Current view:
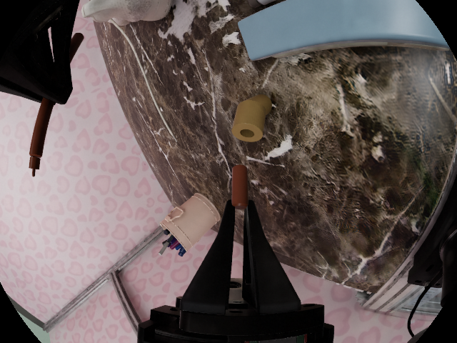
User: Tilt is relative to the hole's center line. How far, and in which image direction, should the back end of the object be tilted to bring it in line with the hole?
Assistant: 11° to the left
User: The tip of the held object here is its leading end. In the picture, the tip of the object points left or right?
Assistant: left
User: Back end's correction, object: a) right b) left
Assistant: b
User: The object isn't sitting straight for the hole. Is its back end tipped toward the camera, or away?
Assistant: Toward
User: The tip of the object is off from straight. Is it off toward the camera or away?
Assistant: away
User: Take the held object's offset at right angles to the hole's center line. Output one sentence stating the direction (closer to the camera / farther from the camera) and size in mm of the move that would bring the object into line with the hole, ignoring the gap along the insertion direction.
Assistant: Move it 4 mm farther from the camera.
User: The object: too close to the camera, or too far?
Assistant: Too close
